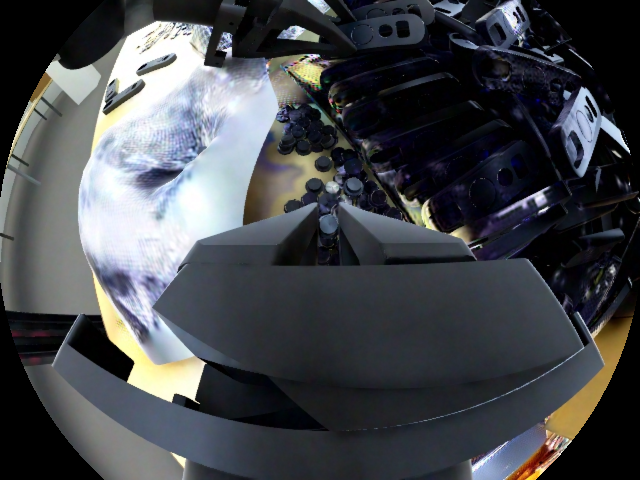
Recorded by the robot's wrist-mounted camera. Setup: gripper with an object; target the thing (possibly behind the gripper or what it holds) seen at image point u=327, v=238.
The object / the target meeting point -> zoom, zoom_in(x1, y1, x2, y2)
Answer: zoom_in(280, 180, 380, 280)
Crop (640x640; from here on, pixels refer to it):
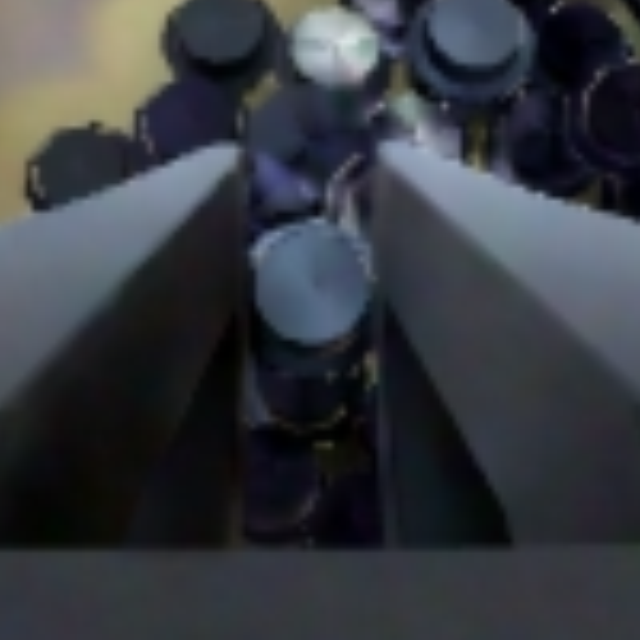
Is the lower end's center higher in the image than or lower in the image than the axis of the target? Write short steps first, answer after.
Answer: Lower end at (310, 302), target at (304, 373)
Gap along the axis ≈ 18.4 mm
Pushed straight on, it lands at (307, 357)
Its miss has a component of 15.8 px toward the top of the picture
Scale that way ≈ 10.24 px/mm
Offset = 15.8 / 10.24 = 1.5 mm
So: Higher
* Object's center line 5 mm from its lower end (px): (311, 286)
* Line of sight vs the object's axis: 14°
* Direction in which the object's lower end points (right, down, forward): [0.03, 0.19, 0.98]
